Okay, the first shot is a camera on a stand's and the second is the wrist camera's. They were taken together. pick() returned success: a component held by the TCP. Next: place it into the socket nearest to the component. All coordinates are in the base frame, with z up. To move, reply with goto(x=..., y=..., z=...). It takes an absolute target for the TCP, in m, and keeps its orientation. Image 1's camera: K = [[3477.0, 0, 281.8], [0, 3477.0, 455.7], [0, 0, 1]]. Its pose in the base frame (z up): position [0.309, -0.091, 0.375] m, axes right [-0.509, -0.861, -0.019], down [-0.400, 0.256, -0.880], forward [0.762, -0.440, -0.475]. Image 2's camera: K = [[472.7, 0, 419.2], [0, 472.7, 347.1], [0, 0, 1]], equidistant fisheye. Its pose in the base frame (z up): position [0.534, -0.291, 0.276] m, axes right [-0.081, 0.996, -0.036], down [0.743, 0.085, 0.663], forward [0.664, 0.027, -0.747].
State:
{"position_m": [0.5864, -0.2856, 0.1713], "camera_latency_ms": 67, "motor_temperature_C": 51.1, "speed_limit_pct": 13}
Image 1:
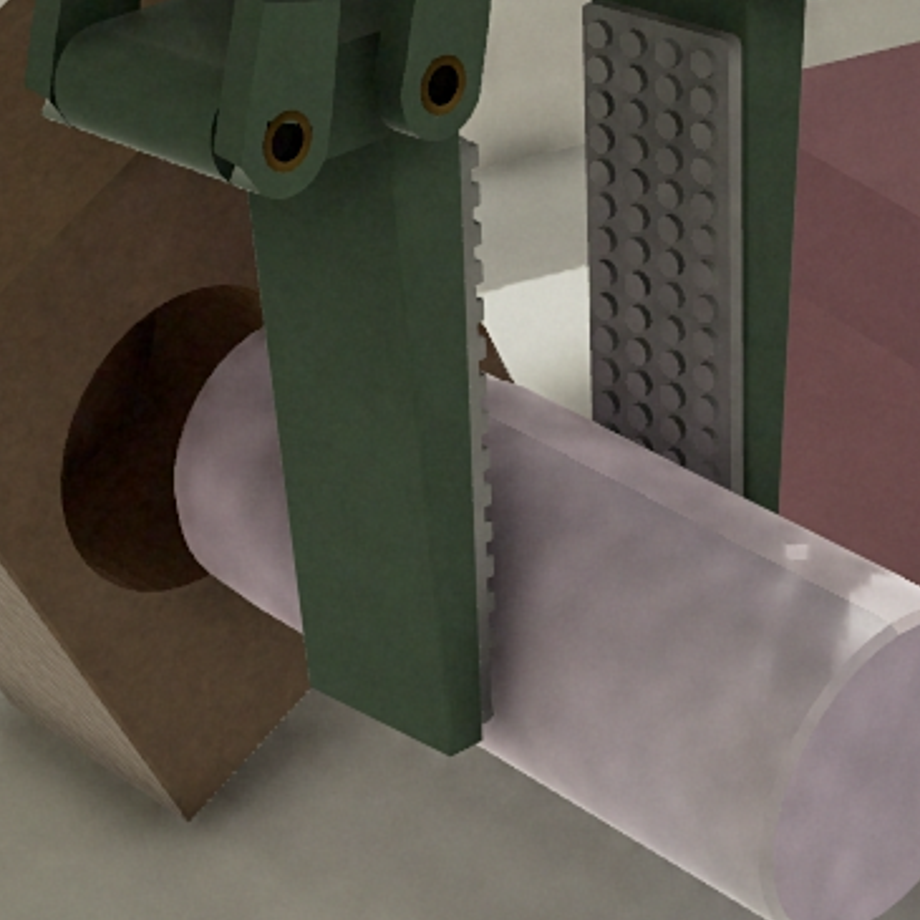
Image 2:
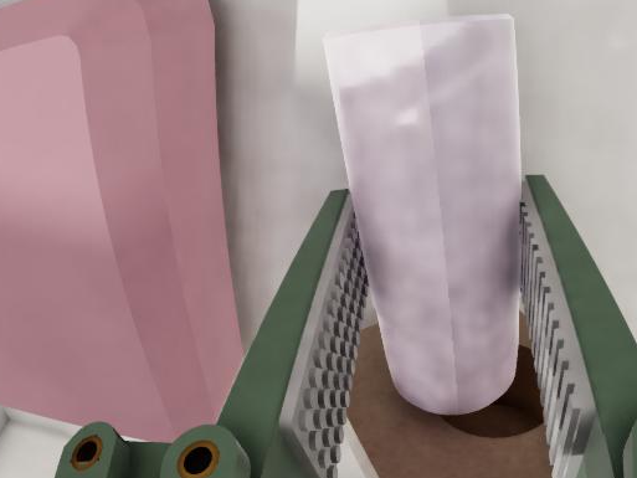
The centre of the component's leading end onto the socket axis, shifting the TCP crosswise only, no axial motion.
goto(x=0.5843, y=-0.2740, z=0.1747)
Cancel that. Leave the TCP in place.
goto(x=0.5864, y=-0.2856, z=0.1713)
